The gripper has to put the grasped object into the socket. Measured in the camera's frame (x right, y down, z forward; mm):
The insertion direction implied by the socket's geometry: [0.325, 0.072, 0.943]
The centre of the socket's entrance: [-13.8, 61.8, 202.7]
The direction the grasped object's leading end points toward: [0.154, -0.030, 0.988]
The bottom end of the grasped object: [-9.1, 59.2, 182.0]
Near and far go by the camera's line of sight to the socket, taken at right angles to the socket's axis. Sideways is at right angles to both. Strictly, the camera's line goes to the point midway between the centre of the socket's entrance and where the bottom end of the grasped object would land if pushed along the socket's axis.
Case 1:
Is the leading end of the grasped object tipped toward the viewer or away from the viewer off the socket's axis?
Away
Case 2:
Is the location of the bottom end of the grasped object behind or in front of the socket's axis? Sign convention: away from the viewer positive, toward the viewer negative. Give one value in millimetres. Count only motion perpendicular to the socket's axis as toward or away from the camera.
-10
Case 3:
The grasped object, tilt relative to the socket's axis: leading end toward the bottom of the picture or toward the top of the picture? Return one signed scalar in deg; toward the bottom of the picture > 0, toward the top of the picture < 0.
-10
